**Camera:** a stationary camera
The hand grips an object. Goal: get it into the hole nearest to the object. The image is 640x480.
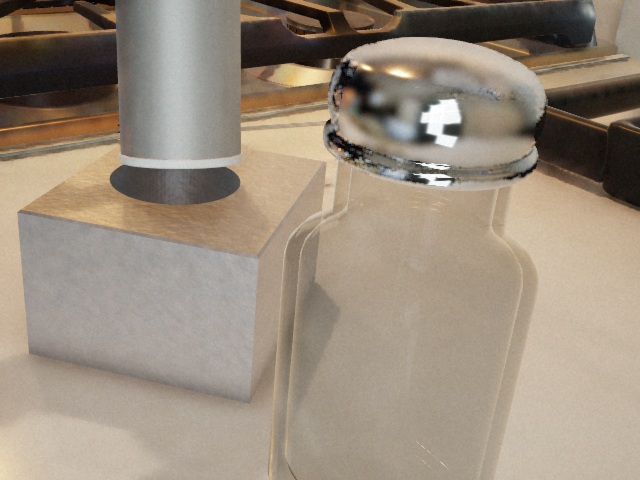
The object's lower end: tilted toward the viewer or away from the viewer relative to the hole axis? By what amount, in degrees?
toward, 14°

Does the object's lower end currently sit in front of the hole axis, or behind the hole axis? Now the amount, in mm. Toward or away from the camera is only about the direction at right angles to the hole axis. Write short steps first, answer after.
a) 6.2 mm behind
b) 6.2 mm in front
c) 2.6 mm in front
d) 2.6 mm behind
Lower end at (181, 161), hole at (175, 179)
Gap along the axis ≈ 6.3 mm
Pushed straight in, it lands at (181, 182)
Its miss has a component of 3.6 px toward the viewer
Scale that way ≈ 1.36 px/mm
Offset = 3.6 / 1.36 = 2.6 mm
So: c

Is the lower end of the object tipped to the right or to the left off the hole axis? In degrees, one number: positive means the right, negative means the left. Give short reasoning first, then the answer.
Lower end at (181, 161)
30 mm back along its center line: (179, 47)
If it were straight, that would be at (183, 51)
The difference has a component of 4.1 px to the left
At about 3.91 px/mm, that's 4.1 / 3.91 = 1.0 mm
Its upper end leans asin(1.0 / 30) = 2° that way, so its lower end points to the right
So: 2

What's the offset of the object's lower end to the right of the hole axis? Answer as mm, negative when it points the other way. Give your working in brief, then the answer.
Lower end at (181, 161), hole at (175, 179)
Gap along the axis ≈ 6.3 mm
Pushed straight in, it lands at (181, 182)
Its miss has a component of 5.4 px to the right
Scale that way ≈ 3.67 px/mm
Offset = 5.4 / 3.67 = 1.5 mm
So: 1.5

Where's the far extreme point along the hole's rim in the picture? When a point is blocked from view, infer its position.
(176, 156)

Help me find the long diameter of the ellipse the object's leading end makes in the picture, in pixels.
124 px

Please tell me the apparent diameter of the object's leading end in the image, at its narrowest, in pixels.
15 px

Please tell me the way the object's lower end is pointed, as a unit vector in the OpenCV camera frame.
[-0.02, 0.98, 0.22]

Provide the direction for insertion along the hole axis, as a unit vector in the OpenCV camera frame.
[-0.09, 0.90, 0.43]
